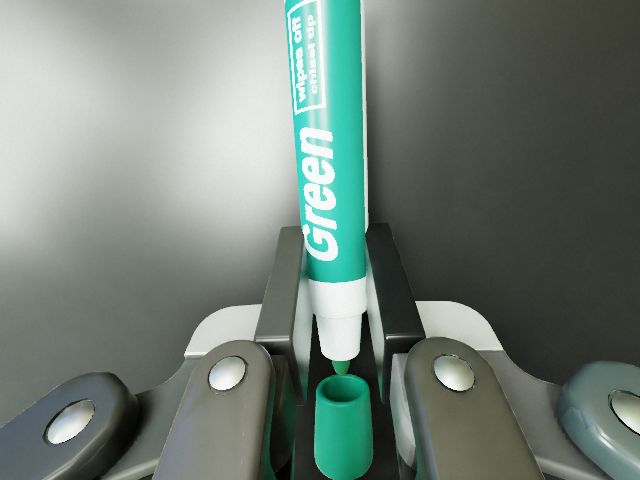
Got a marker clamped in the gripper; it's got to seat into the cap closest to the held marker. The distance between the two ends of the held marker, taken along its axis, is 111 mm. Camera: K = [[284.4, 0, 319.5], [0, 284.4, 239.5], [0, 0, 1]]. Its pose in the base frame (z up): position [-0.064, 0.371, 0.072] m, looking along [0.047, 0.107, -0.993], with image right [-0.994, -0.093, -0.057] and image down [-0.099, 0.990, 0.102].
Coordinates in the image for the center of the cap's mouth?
x=342, y=388
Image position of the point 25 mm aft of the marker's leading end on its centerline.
x=337, y=291
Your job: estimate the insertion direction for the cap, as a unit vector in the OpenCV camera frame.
[0.08, 0.99, 0.10]
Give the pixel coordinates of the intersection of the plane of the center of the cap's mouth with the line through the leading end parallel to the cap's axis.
x=343, y=394
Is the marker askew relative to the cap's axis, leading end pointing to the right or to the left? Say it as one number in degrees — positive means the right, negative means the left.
-1
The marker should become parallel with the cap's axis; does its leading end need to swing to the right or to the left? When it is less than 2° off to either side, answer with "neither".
neither
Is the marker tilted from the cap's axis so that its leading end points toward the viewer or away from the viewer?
away
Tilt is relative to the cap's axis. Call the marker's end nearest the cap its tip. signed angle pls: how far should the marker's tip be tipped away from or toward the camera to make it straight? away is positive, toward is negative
-5°
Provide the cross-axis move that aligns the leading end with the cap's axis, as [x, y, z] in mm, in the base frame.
[0.1, 0.0, -3.0]
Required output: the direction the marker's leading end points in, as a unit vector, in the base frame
[-0.14, 0.99, -0.09]
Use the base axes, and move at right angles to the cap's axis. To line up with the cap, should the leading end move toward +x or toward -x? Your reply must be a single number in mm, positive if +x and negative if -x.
0.1
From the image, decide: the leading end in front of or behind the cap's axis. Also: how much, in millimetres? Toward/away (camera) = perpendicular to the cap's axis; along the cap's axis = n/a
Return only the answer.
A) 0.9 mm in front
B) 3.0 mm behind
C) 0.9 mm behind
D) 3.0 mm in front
D
